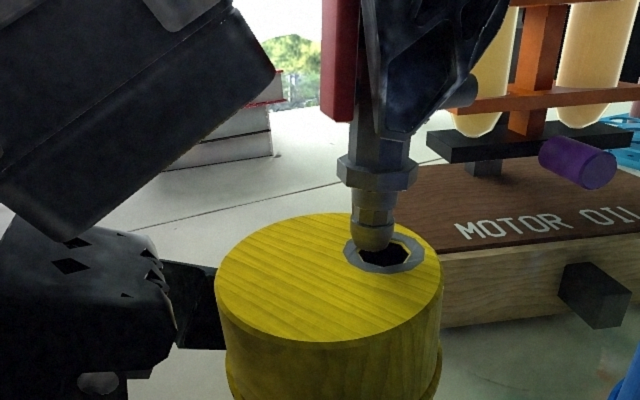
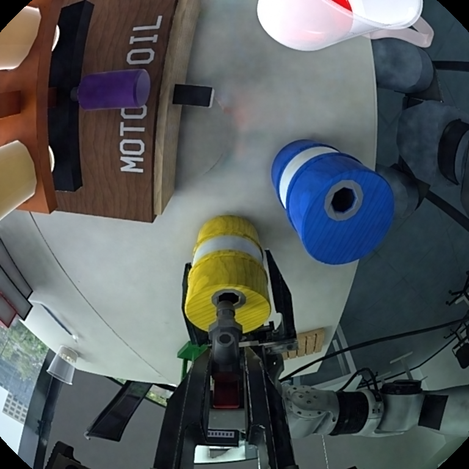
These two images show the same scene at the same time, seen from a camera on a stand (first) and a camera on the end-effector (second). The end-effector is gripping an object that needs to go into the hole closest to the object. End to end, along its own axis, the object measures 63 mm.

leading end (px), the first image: (370,243)
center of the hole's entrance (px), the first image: (383,250)
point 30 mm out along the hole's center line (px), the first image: (385,145)
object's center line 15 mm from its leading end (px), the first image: (374,193)
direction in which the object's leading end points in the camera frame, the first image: [-0.02, 0.92, 0.39]
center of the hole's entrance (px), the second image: (228,300)
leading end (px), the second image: (225,305)
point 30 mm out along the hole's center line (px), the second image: (229,341)
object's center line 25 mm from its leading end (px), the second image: (225,337)
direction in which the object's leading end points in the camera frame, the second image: [-0.03, -0.48, 0.88]
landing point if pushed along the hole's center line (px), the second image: (225,303)
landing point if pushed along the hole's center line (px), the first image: (370,248)

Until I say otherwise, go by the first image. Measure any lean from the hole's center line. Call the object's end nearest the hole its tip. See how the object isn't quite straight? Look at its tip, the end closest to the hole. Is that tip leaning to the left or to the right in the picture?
Left

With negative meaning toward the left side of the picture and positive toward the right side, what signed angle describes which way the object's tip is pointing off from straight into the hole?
-4°

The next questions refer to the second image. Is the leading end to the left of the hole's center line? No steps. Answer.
yes

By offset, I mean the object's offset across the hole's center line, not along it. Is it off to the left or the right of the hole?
left
